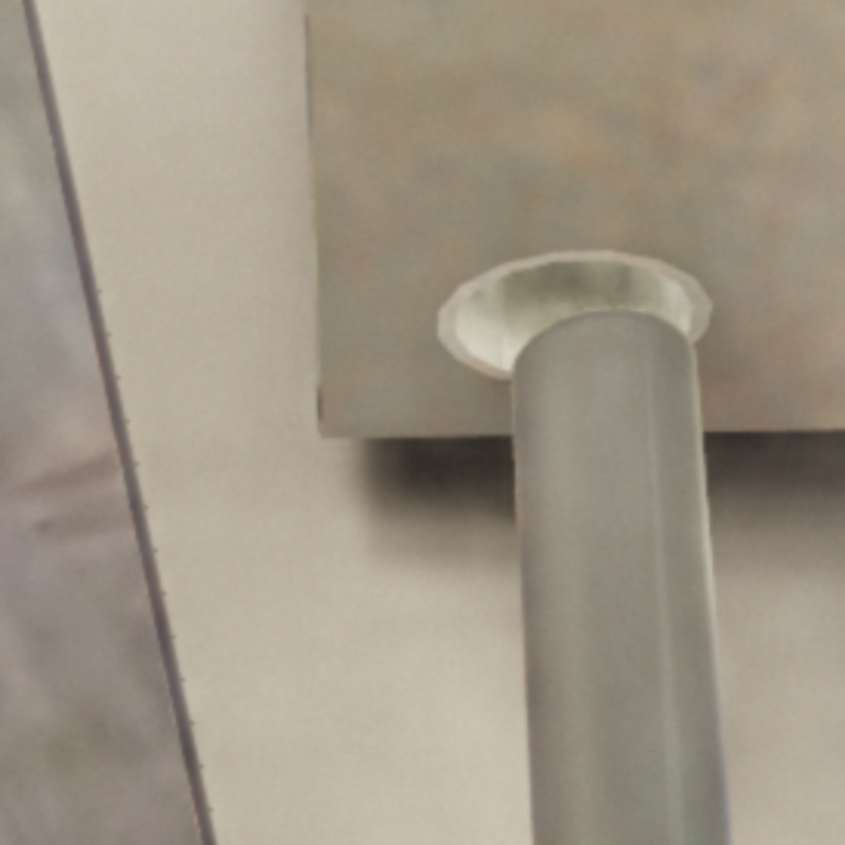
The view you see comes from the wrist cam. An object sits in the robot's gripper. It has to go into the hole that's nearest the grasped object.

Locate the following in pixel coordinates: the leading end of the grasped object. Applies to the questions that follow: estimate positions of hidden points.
(603, 340)
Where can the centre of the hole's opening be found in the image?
(573, 320)
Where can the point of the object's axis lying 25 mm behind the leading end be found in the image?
(627, 707)
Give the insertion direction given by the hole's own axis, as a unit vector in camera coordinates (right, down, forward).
[0.03, -0.90, 0.43]
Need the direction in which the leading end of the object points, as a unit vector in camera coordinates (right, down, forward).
[0.02, -0.89, 0.45]
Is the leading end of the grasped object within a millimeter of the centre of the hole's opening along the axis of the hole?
Yes
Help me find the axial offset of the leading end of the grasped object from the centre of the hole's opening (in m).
0.0006 m
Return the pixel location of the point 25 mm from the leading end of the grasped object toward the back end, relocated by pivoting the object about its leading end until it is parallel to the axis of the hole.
(622, 710)
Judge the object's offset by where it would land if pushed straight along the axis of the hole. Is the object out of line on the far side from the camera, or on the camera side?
On the far side from the camera, 1.6 mm.
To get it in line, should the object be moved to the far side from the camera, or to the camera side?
To the camera side, 1.6 mm.
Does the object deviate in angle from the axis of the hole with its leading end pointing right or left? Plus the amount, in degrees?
Left, 1 degree
